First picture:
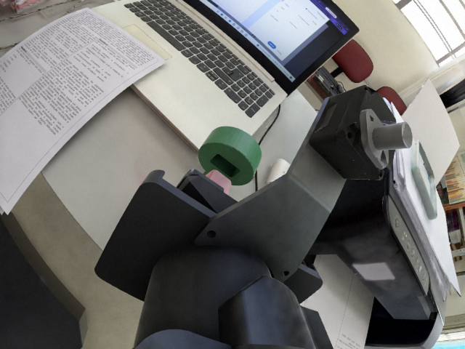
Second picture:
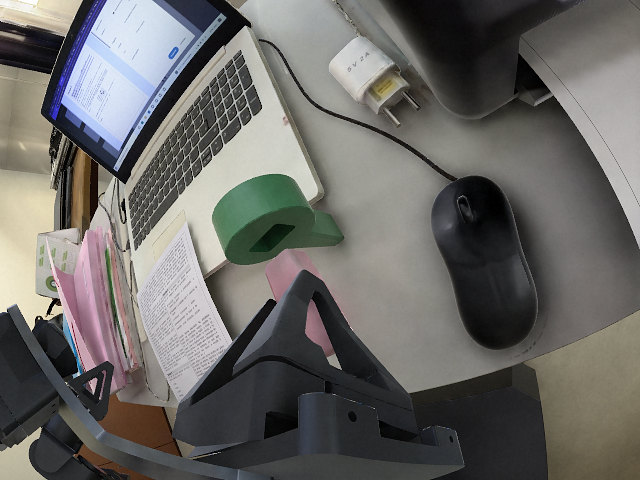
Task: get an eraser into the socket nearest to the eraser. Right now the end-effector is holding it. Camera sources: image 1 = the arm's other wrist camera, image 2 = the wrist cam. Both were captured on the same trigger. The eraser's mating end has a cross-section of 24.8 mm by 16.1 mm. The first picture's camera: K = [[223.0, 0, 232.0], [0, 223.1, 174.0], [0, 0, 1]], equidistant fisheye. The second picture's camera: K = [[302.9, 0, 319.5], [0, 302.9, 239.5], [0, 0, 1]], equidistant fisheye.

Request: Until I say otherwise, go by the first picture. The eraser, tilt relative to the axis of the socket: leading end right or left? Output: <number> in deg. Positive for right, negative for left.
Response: -4

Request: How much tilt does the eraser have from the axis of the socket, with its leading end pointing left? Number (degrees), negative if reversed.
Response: +4

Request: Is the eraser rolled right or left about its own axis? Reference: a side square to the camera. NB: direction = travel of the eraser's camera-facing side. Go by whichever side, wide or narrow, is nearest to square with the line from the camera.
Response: right

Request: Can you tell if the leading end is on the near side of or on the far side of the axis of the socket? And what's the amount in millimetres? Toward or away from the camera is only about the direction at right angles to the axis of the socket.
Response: far side, 0.5 mm
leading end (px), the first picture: (219, 177)
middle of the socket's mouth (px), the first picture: (224, 166)
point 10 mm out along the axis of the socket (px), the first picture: (220, 173)
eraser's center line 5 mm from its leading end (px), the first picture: (217, 181)
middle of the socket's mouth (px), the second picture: (272, 238)
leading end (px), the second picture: (282, 258)
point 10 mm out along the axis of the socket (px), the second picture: (279, 252)
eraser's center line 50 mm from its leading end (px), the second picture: (324, 335)
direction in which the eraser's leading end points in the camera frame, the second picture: [-0.46, -0.78, 0.42]
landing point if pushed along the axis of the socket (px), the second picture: (272, 238)
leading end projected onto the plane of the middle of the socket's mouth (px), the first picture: (225, 166)

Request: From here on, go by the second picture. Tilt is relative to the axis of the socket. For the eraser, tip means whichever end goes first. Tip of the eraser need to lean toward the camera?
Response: Yes

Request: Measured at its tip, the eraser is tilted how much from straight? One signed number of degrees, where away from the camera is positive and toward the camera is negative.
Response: +5°
